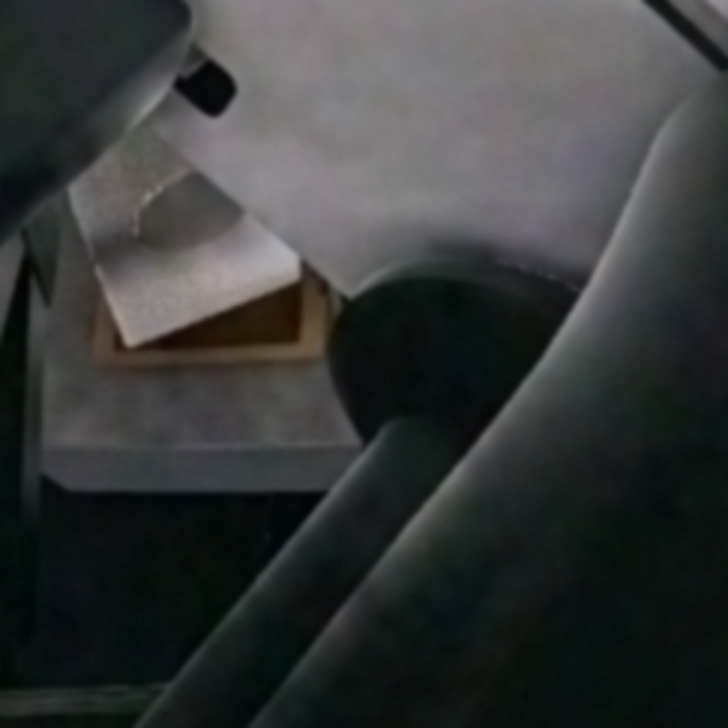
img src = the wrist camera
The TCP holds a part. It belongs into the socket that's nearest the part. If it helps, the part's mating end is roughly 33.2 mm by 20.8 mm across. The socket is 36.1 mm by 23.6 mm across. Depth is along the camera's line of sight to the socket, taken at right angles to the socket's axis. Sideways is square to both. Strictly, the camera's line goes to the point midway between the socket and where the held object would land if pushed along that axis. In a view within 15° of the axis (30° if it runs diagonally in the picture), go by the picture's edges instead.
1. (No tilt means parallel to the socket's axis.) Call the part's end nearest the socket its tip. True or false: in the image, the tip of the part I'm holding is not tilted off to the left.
False

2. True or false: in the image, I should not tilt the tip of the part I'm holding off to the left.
True

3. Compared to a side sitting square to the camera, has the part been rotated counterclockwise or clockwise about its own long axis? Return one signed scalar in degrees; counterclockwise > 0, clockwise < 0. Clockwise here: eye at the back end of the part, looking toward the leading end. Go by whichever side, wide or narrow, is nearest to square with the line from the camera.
10

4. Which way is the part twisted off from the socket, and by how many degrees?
Counterclockwise, 27°

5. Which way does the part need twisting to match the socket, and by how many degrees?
Clockwise, 27°

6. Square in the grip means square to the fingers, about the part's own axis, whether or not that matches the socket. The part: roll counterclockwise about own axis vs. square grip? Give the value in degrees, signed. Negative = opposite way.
18

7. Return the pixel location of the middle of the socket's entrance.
[209, 290]

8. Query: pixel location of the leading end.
[195, 269]

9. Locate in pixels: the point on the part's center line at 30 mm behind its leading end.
[172, 172]

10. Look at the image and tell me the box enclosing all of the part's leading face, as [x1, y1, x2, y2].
[91, 193, 303, 350]

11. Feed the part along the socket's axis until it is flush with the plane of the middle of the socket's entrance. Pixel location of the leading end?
[210, 290]
